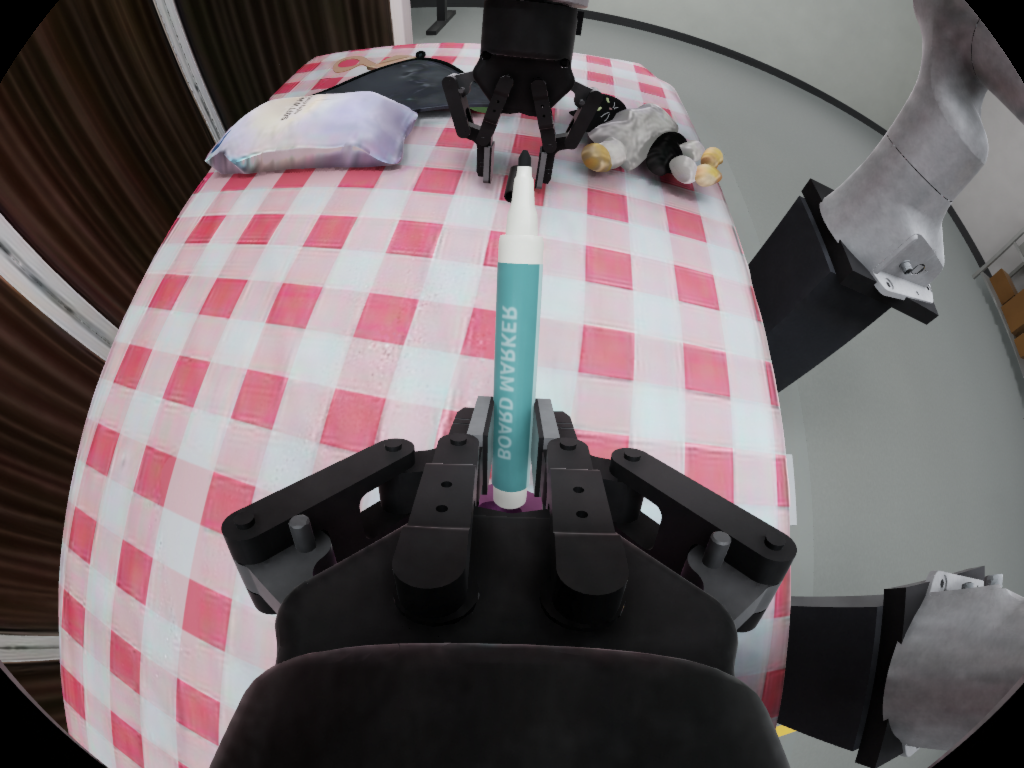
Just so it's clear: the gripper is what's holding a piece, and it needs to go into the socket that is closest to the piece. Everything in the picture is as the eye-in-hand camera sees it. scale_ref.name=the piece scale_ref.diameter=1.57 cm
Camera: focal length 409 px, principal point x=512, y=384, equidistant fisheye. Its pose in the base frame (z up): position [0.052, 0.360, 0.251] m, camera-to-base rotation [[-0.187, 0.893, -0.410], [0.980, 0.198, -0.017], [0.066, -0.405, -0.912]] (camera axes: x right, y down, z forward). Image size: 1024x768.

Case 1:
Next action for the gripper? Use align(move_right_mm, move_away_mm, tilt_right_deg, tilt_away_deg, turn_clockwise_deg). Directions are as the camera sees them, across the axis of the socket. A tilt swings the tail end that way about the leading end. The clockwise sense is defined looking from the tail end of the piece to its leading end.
align(-3.4, -2.8, 4, 14, 0)
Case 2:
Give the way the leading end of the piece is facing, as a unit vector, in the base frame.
[0.71, 0.14, -0.69]
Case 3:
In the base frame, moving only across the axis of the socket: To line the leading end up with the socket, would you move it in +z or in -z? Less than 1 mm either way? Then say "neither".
+z
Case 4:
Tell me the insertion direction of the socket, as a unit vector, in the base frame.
[0.87, 0.07, -0.49]
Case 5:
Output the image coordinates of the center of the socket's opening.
x=500, y=509
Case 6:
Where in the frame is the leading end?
x=509, y=500
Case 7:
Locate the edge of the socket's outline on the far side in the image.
x=501, y=501
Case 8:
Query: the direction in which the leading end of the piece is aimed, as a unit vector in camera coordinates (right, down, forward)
[-0.04, 0.94, 0.33]
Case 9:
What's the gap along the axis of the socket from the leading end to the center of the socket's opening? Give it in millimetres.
3 mm
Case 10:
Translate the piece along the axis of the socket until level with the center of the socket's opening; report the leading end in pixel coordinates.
x=508, y=508
